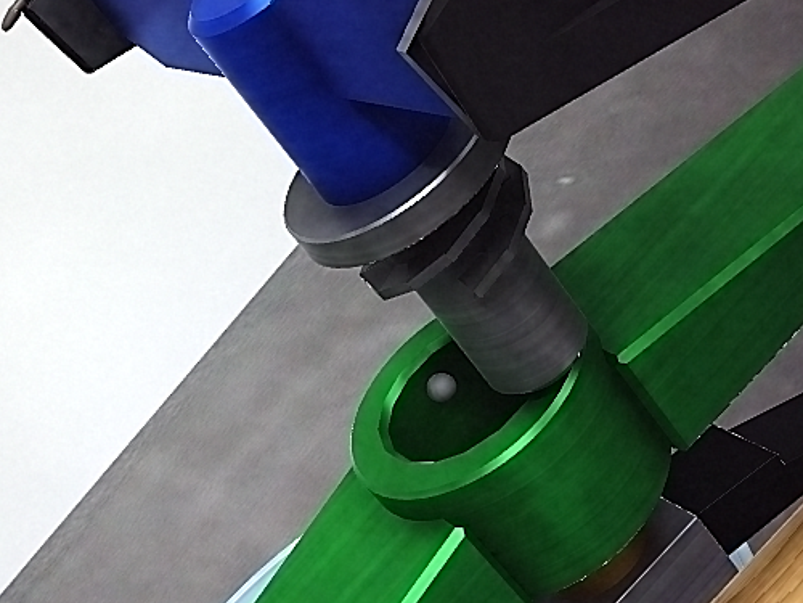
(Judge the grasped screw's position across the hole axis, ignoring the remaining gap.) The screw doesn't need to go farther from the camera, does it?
Yes, it does.
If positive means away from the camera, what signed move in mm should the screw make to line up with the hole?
+7 mm
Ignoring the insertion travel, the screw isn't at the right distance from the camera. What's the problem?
It's too close to the camera.
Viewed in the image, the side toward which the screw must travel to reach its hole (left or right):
Left
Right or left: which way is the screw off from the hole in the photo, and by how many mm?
Right, 8 mm
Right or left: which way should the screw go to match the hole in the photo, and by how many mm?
Left, 8 mm
